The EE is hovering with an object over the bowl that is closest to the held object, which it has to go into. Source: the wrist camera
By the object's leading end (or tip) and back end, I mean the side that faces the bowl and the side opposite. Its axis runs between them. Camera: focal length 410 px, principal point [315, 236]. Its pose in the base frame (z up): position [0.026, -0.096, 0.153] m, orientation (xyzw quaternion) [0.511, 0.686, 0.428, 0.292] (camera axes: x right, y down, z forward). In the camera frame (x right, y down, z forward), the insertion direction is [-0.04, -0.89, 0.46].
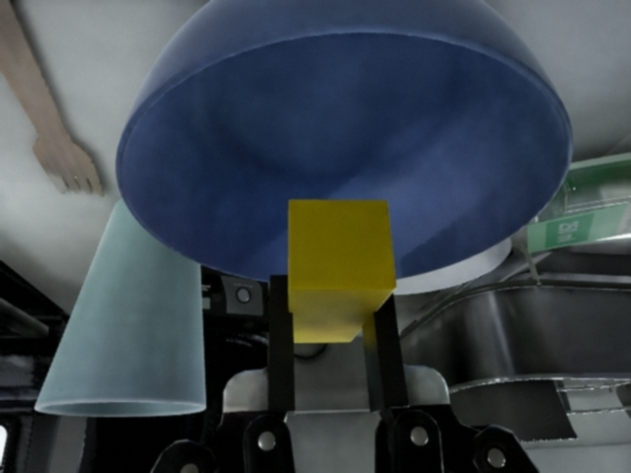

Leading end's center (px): [326, 254]
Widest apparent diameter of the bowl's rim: 441 px
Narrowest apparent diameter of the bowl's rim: 250 px
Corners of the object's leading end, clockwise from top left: [288, 198], [388, 199], [347, 286], [288, 286]
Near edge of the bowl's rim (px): [333, 30]
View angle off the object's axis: 69°
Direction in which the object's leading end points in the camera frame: [-0.02, -0.92, 0.39]
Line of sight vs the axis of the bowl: 59°
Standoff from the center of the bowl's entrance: 27 mm
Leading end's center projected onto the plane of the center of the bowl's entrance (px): [322, 190]
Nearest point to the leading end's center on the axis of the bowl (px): [344, 271]
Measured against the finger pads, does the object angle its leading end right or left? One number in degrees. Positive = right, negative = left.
+1
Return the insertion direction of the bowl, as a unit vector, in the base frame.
[0.00, 0.00, -1.00]
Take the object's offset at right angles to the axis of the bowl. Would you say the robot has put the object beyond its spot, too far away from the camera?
No
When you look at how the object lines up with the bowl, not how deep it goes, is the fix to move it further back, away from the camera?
Yes
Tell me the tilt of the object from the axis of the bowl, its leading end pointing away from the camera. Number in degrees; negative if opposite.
-4
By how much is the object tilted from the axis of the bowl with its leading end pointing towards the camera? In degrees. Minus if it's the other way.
+4
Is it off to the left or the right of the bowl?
left
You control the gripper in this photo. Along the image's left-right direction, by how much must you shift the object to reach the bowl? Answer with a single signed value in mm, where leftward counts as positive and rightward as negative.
-6 mm
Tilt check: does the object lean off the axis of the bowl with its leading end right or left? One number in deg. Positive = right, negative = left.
+1
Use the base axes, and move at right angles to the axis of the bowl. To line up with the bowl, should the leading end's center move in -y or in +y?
+y
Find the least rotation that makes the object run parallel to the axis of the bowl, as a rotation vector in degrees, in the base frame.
[1, -4, 0]
